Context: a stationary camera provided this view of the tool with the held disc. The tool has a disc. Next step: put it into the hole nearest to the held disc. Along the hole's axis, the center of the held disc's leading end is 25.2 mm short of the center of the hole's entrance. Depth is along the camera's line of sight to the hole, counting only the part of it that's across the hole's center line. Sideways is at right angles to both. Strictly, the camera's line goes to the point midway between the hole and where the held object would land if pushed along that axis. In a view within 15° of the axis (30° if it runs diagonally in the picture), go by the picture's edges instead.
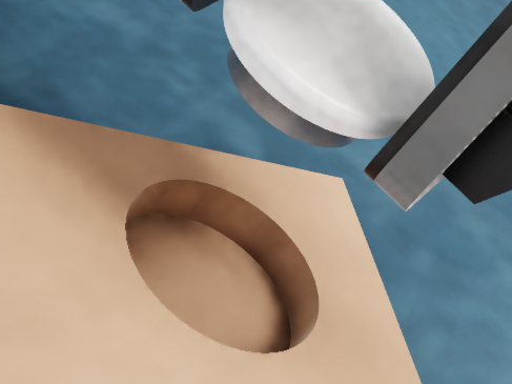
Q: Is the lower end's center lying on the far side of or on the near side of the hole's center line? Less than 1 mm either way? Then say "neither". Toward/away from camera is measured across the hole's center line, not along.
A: far side

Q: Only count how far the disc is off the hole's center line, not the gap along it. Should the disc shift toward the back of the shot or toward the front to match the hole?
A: Toward the front

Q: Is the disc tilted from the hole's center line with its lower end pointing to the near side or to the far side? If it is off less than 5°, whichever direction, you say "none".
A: none

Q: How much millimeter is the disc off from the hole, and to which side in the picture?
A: 6.3 mm to the left

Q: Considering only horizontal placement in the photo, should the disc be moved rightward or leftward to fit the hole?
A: It should be moved rightward.
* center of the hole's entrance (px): (224, 263)
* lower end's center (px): (295, 89)
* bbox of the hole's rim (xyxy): [125, 179, 319, 352]
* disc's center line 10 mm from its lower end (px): (341, 27)
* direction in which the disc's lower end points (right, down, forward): [-0.41, 0.56, 0.72]
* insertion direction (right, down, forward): [-0.42, 0.56, 0.72]
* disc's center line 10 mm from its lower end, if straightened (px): (341, 27)
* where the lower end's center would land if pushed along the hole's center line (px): (196, 223)
